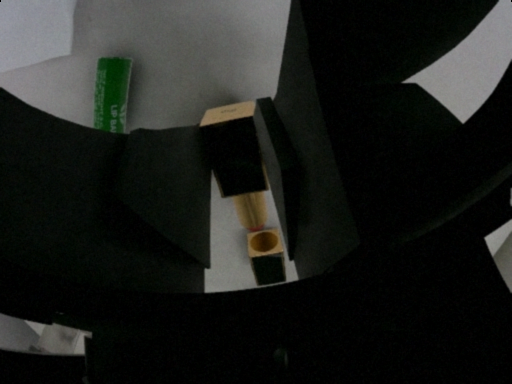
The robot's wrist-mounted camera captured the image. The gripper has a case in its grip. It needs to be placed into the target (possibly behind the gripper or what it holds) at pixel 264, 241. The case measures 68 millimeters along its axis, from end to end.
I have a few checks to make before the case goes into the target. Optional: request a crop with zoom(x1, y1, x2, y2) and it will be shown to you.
zoom(170, 110, 360, 300)
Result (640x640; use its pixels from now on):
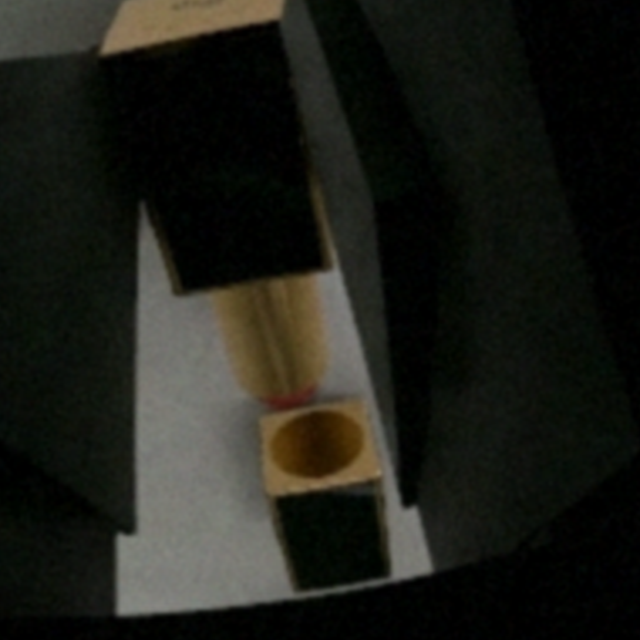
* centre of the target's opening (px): (316, 443)
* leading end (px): (286, 382)
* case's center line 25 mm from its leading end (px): (259, 272)
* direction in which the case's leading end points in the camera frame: [0.16, 0.77, 0.61]
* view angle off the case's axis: 44°
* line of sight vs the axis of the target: 45°
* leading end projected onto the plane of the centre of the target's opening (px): (304, 468)
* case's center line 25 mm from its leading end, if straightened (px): (261, 262)
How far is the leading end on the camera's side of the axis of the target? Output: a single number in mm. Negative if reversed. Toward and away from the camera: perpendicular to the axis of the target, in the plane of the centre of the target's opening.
6.4
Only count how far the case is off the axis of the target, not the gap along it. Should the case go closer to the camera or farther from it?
Farther
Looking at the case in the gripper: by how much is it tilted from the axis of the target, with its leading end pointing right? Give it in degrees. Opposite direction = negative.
1
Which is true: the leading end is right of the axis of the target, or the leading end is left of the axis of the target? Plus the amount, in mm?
left, 3.4 mm
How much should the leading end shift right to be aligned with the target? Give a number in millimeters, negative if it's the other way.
3.4
